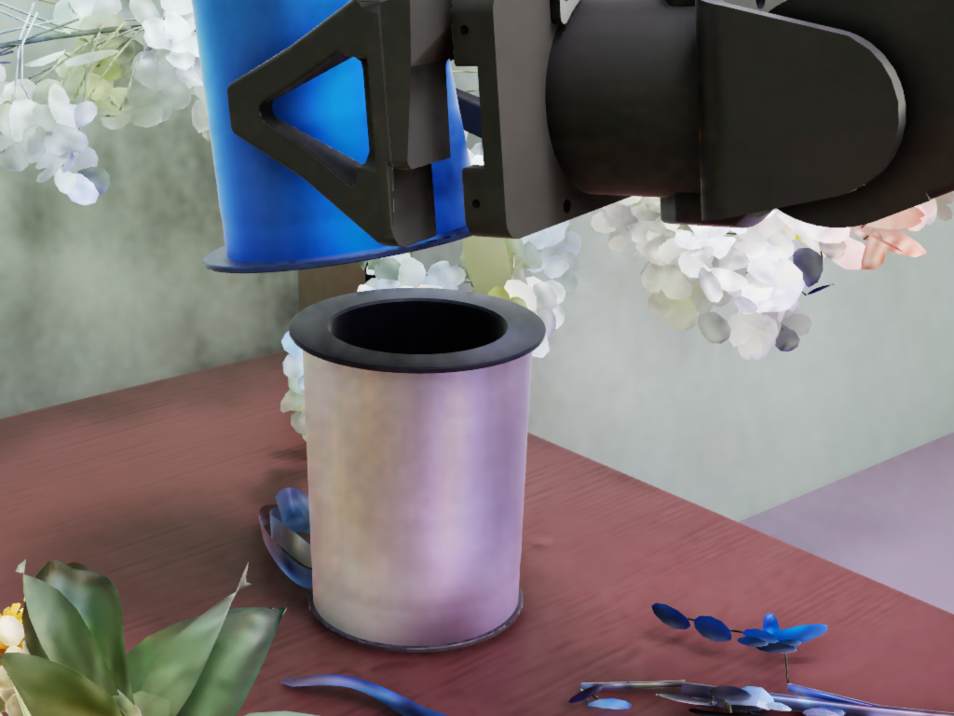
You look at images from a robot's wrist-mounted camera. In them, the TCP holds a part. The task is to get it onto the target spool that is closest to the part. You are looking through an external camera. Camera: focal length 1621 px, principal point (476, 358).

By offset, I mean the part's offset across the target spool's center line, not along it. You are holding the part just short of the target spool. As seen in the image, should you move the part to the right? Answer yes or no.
Yes

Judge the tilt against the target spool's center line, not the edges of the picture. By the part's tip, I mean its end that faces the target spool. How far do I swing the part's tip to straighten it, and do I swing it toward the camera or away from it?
7°, away from the camera

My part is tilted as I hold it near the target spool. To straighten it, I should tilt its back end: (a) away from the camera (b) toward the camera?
b

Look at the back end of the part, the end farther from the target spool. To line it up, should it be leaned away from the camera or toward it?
Toward it

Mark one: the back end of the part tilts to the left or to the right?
left

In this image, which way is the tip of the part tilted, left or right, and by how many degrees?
Right, 9 degrees

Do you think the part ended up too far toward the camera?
Yes

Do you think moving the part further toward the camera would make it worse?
Yes
